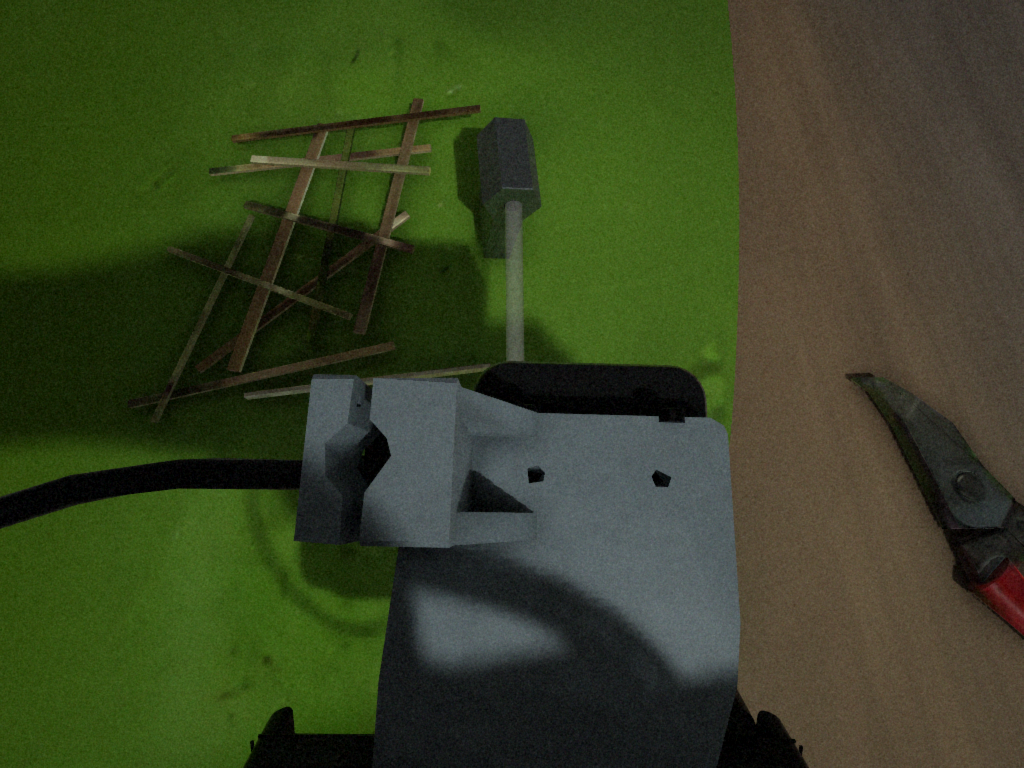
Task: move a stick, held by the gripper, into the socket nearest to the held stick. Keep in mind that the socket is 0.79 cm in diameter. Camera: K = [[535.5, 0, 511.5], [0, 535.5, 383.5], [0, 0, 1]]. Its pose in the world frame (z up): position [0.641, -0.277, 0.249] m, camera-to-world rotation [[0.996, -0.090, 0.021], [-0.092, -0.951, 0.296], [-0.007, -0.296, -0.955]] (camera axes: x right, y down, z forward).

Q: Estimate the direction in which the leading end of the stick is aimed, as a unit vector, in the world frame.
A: [0.08, 0.99, 0.08]
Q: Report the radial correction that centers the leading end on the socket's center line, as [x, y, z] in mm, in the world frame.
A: [0.0, 0.0, -8.4]
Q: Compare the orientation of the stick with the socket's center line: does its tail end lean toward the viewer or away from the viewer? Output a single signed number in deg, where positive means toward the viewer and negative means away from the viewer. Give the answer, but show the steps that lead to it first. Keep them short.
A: If it were straight, the stick would be seen about 54° from end-on
It's seen about 59° from end-on
Its tail end leans 59 - 54 = 5° away from the viewer, so its leading end points toward the viewer
Final answer: -5
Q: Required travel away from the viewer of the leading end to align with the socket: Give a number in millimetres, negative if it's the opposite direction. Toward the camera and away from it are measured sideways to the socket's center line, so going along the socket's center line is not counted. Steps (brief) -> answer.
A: Leading end at [513, 205], socket at [512, 205]
Gap along the axis ≈ 5.7 mm
Pushed straight in, it lands at [512, 194]
Its miss has a component of 11.8 px toward the viewer
Scale that way ≈ 1.41 px/mm
Offset = 11.8 / 1.41 = 8.4 mm
Final answer: 8.4
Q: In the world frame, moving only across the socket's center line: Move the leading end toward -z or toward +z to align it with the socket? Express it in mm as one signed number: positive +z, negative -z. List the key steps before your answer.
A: Move to the right ≈ -0.5 mm, along [1.00, 0.00, 0.06]
Move away from the viewer ≈ 8.4 mm, along [0.06, 0.00, -1.00]
z: -0.5 × 0.06 + 8.4 × -1.0 = -8.4 mm
Final answer: -8.4
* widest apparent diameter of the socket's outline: 18 px
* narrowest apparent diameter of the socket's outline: 11 px
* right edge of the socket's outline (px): [521, 204]
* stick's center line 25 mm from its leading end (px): [514, 259]
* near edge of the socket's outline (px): [511, 200]
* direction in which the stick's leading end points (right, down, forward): [-0.01, -0.98, 0.22]
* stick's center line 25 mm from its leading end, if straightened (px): [519, 256]
